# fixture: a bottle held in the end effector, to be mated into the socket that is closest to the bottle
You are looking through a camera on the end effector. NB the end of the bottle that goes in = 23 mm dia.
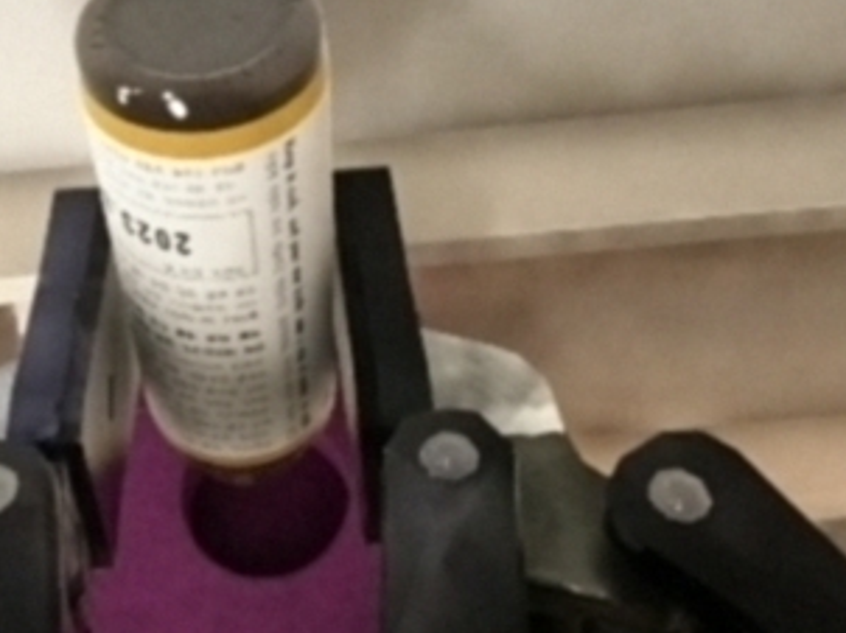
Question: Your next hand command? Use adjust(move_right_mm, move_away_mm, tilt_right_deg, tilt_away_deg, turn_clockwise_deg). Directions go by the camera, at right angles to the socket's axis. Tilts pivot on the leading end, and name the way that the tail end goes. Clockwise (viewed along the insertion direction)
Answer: adjust(0.1, 0.1, -4, -8, 0)
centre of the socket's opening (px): (264, 491)
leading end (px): (247, 429)
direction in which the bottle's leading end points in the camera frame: [0.05, 0.71, 0.70]
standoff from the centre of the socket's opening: 23.2 mm
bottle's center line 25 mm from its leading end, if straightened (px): (224, 343)
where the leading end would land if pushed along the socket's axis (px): (264, 492)
